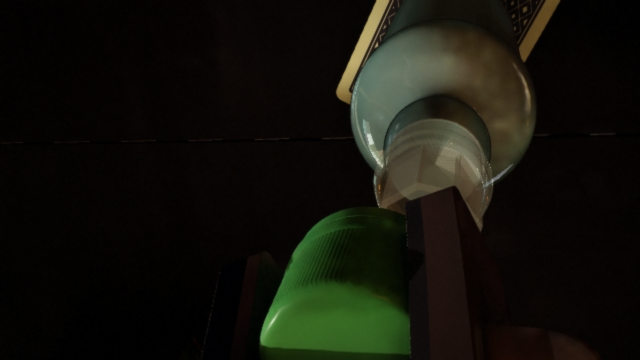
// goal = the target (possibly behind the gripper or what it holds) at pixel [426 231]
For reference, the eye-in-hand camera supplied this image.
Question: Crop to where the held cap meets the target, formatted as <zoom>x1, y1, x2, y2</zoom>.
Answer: <zoom>220, 20, 560, 360</zoom>
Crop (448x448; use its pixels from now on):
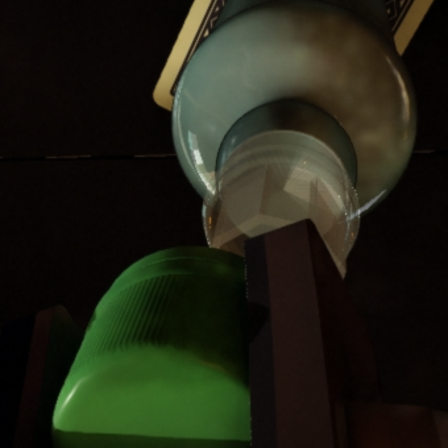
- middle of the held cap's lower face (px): (200, 338)
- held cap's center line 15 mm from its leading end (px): (181, 412)
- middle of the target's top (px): (272, 279)
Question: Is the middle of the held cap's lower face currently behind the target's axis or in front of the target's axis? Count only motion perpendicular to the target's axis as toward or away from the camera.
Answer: in front
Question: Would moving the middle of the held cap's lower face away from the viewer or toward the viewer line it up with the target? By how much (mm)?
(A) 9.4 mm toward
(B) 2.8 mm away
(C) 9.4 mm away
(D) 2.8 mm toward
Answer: B
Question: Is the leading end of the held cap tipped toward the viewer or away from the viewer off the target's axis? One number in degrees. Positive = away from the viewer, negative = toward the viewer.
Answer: +1
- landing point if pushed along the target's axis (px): (221, 252)
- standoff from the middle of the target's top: 22.9 mm
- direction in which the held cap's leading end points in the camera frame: [0.19, -0.40, 0.90]
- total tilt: 1 degree
